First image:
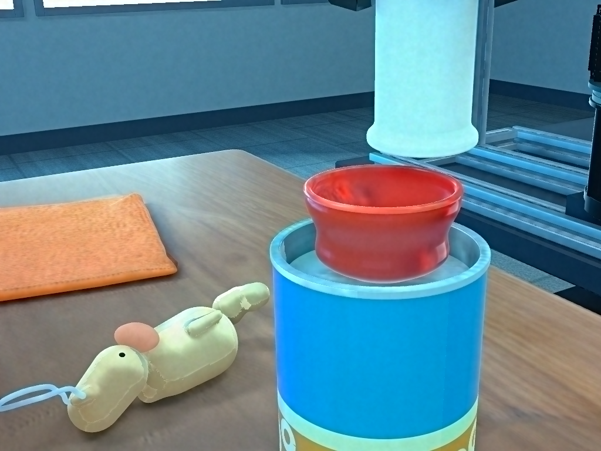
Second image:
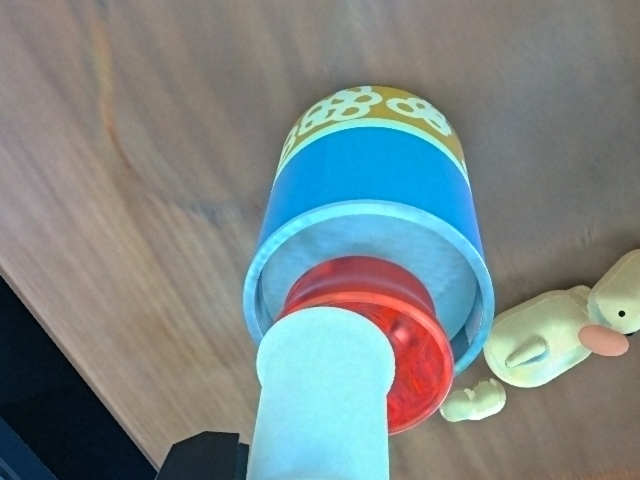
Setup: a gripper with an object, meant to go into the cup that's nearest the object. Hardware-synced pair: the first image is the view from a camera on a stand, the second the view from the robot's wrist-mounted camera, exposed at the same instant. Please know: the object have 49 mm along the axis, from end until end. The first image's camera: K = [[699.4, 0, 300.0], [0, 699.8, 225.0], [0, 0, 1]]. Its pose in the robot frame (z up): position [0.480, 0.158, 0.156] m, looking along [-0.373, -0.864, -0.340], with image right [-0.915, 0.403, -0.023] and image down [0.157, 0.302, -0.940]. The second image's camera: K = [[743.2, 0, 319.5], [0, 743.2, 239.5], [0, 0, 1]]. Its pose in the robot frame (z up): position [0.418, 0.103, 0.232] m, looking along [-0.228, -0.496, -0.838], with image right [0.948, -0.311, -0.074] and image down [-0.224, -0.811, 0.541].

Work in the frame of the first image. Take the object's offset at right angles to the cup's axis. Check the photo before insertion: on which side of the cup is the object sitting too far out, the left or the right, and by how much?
The right, 10.6 mm

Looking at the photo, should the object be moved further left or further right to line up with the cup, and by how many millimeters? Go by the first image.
Further left, 10.6 mm

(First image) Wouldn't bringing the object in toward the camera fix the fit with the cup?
No

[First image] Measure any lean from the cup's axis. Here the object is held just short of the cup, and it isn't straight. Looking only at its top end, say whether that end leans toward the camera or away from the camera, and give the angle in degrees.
Toward the camera, 4°
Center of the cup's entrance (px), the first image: [382, 184]
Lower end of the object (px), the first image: [421, 140]
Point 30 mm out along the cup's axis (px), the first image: [384, 82]
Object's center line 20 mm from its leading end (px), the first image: [424, 65]
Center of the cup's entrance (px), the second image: [356, 372]
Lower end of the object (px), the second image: [325, 362]
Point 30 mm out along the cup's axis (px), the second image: [351, 470]
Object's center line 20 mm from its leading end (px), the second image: [321, 428]
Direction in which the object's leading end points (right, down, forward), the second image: [0.05, -0.48, 0.88]
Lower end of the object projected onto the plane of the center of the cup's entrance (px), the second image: [330, 312]
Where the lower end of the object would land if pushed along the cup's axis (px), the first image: [419, 201]
